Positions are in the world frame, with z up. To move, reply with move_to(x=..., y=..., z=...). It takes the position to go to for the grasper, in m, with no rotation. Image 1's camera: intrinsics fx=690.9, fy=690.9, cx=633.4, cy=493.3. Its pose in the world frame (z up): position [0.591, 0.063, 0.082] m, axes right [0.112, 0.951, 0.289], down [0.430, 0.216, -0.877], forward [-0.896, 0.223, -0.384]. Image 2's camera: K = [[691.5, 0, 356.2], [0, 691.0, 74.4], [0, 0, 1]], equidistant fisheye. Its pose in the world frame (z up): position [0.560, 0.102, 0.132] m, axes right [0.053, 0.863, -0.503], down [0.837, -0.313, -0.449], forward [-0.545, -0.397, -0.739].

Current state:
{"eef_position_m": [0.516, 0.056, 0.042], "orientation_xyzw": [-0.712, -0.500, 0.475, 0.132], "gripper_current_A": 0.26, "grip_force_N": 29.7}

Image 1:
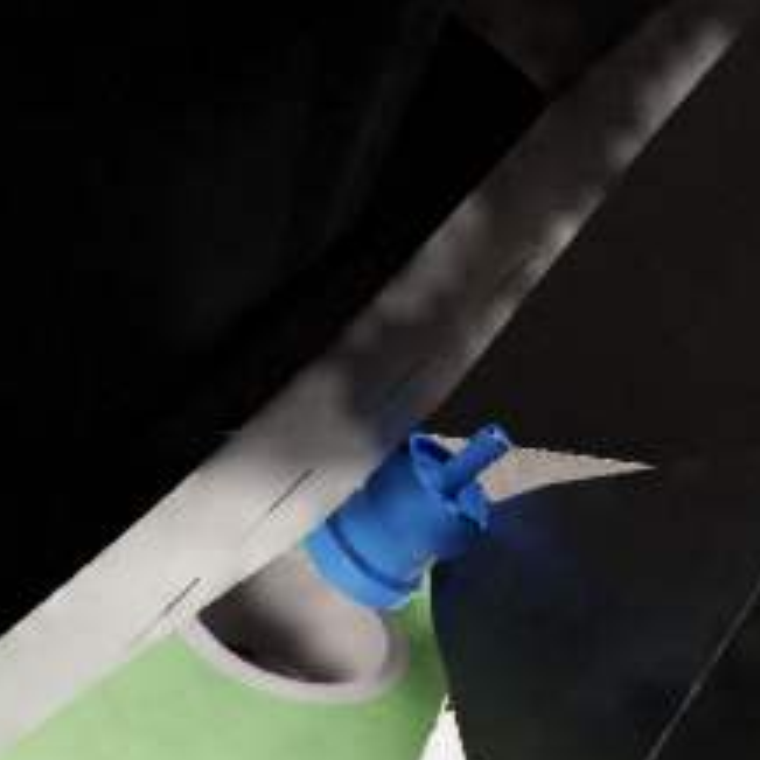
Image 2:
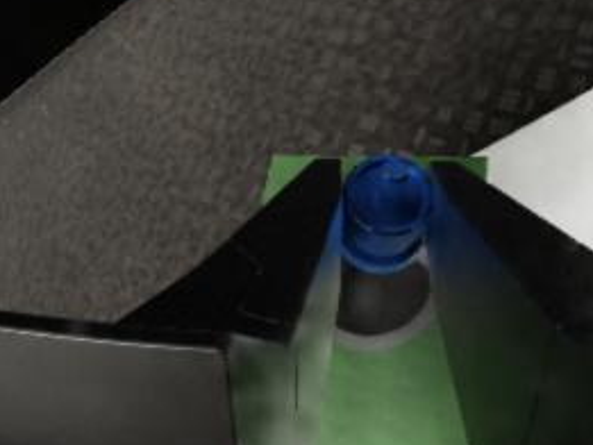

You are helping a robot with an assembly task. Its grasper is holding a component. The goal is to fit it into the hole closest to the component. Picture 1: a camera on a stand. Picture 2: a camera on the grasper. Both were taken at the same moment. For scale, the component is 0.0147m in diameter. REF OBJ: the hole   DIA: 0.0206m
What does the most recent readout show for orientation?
[-0.712, -0.500, 0.475, 0.132]

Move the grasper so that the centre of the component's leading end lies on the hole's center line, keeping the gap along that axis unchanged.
move_to(x=0.522, y=0.054, z=0.043)
